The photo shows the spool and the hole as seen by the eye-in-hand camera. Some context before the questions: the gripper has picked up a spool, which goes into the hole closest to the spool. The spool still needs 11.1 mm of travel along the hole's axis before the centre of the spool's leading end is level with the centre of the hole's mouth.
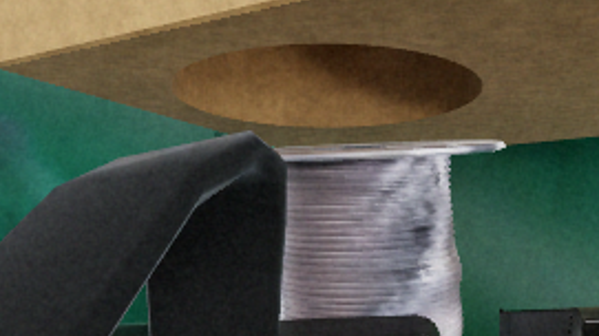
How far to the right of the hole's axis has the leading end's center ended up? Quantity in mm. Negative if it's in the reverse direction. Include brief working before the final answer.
Leading end at (353, 145), hole at (328, 94)
Gap along the axis ≈ 11.1 mm
Pushed straight in, it lands at (352, 95)
Its miss has a component of 24.6 px to the right
Scale that way ≈ 4.52 px/mm
Offset = 24.6 / 4.52 = 5.4 mm
=> +5.4
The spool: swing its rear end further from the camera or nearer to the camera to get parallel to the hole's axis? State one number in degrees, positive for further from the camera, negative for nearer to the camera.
-12
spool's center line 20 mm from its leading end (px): (356, 234)
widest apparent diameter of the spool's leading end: 305 px
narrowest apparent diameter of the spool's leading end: 9 px
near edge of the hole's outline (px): (324, 41)
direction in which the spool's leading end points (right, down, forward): [-0.03, -0.97, -0.24]
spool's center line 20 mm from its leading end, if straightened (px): (354, 235)
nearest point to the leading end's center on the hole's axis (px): (328, 144)
